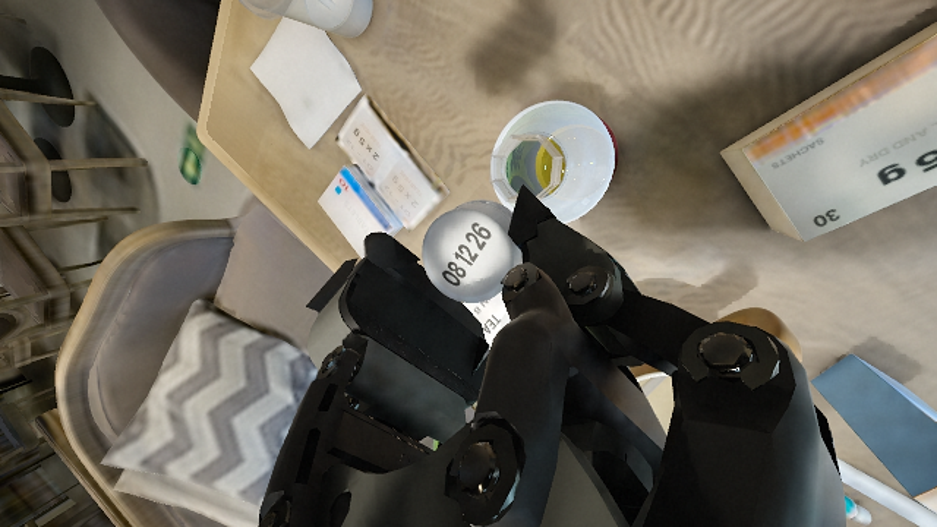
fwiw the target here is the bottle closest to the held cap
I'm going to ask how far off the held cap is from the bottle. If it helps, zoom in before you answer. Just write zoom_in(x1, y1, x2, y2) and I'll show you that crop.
zoom_in(360, 100, 690, 430)
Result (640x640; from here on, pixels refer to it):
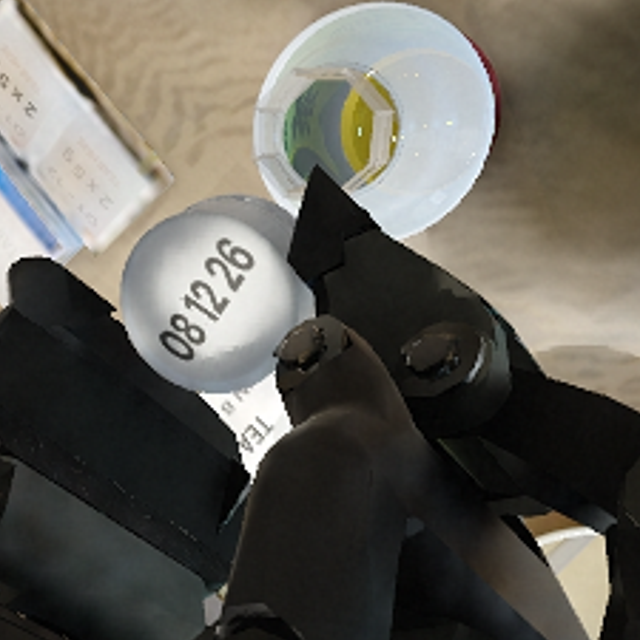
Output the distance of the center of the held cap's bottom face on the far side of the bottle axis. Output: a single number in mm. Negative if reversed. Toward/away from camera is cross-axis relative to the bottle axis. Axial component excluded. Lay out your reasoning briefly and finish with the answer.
Leading end at [239, 279], bottle at [313, 136]
Gap along the axis ≈ 16.1 mm
Pushed straight on, it lands at [266, 261]
Its miss has a component of 89.6 px away from the camera
Scale that way ≈ 4.83 px/mm
Offset = 89.6 / 4.83 = 18.6 mm
So: 18.6
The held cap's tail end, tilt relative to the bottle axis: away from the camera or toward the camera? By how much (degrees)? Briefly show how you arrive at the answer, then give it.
Leading end at [239, 279]
20 mm back along its center line: [203, 306]
If it were straight, that would be at [196, 306]
The difference has a component of 6.5 px toward the camera
At about 5.55 px/mm, that's 6.5 / 5.55 = 1.2 mm
Its tail end leans asin(1.2 / 20) = 3° that way, so its leading end points away from the camera
So: 3° toward
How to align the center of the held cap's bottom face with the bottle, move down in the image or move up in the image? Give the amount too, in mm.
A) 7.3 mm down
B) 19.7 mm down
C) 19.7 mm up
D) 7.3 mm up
C
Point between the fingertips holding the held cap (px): [239, 275]
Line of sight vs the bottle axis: 14°
